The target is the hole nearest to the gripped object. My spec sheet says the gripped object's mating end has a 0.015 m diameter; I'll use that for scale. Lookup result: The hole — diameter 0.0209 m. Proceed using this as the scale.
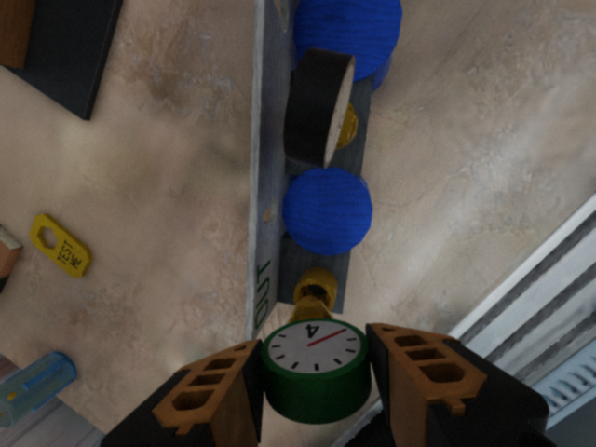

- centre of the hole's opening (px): (313, 298)
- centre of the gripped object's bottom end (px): (309, 305)
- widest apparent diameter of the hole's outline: 32 px
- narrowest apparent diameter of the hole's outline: 28 px
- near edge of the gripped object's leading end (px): (312, 295)
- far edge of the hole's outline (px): (309, 311)
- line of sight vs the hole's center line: 31°
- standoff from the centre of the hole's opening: 8 mm
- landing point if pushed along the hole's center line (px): (311, 299)
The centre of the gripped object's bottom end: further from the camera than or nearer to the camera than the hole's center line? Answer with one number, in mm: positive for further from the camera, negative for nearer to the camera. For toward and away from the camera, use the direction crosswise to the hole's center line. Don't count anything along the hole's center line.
1
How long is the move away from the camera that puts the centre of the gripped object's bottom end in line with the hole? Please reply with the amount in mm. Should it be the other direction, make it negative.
-1
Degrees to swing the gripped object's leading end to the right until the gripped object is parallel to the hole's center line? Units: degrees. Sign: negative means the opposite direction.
11
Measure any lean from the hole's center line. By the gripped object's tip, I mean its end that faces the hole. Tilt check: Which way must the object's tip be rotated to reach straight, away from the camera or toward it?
The tip must be rotated 11° toward the camera.
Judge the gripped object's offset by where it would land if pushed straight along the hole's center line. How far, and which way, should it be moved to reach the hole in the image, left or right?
1 mm right
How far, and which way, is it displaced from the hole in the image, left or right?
1 mm left
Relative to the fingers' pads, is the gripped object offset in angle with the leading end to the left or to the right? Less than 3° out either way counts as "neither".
neither
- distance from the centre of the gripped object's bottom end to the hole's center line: 2 mm
